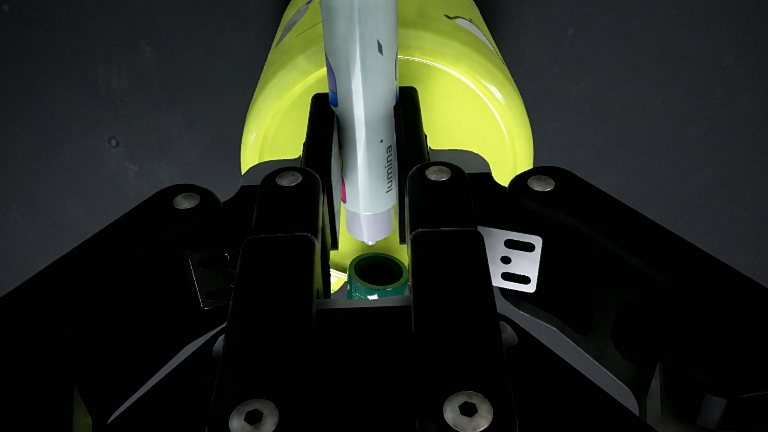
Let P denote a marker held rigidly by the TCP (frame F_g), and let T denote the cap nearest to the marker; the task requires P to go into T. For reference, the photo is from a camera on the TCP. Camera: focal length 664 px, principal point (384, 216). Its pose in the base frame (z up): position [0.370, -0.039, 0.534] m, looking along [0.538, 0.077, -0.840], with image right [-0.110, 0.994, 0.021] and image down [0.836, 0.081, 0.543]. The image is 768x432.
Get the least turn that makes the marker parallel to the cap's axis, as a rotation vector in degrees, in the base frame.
[0, -11, -8]

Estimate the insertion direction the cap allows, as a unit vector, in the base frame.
[1.00, 0.00, 0.00]

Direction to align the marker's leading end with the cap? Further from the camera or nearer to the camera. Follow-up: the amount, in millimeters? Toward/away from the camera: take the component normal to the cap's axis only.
Further, 3.4 mm

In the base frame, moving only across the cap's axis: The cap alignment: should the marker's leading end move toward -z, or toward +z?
-z

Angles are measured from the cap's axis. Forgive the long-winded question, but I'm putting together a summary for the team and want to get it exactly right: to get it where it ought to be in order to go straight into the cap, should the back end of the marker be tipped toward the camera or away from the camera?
Away

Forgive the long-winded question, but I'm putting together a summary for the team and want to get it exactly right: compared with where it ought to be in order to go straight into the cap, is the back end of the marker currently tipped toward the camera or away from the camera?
Toward

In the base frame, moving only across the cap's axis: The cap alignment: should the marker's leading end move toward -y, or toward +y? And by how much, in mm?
+y, 3.5 mm

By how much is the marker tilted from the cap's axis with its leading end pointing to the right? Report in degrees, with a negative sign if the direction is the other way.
7

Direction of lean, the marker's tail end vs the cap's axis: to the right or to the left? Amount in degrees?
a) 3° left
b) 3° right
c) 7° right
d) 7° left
d
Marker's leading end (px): (371, 242)
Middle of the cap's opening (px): (378, 270)
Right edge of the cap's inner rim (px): (403, 273)
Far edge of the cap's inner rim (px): (380, 255)
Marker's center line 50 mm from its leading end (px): (362, 94)
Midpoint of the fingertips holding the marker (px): (366, 125)
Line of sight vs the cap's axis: 53°
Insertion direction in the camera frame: [-0.11, 0.84, 0.54]
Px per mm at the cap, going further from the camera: 2.0
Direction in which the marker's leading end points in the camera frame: [0.02, 0.72, 0.69]

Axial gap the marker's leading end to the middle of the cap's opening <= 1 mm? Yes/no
No
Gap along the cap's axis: 11.9 mm
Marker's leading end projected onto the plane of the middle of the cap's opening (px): (366, 275)
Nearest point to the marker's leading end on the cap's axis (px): (382, 237)
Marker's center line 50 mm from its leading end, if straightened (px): (391, 76)
